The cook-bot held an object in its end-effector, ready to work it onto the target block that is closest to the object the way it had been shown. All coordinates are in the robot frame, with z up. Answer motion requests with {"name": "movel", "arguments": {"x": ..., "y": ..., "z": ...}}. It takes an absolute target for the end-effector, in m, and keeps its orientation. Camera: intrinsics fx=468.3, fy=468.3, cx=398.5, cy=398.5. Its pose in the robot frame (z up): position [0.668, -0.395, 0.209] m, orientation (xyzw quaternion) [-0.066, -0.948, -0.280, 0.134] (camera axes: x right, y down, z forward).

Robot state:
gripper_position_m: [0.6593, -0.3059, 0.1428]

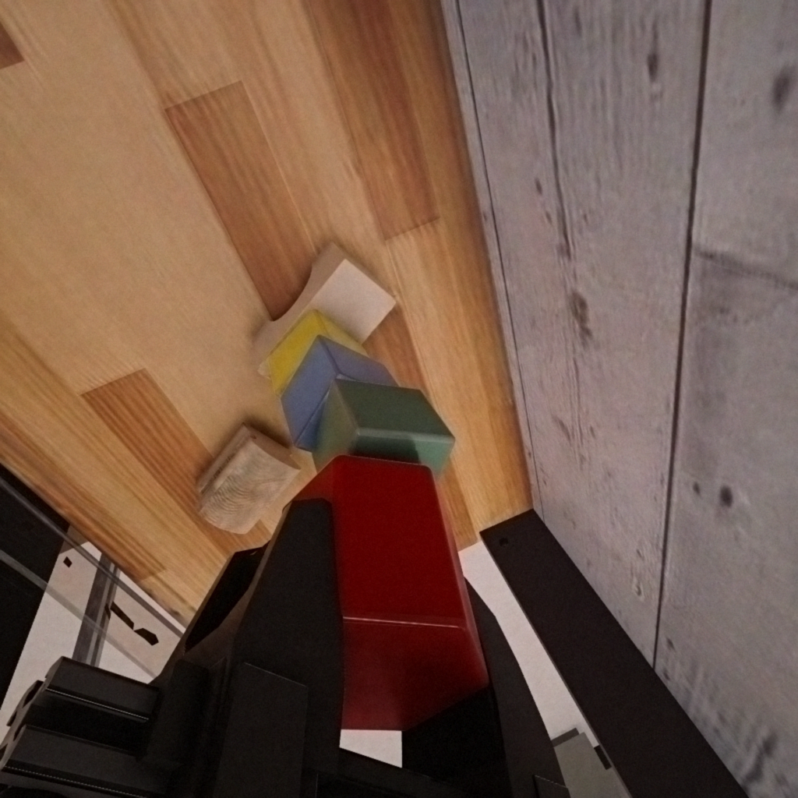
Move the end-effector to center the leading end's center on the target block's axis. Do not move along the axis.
{"name": "movel", "arguments": {"x": 0.6501, "y": -0.3063, "z": 0.1428}}
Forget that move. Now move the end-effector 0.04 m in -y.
{"name": "movel", "arguments": {"x": 0.6593, "y": -0.3459, "z": 0.1428}}
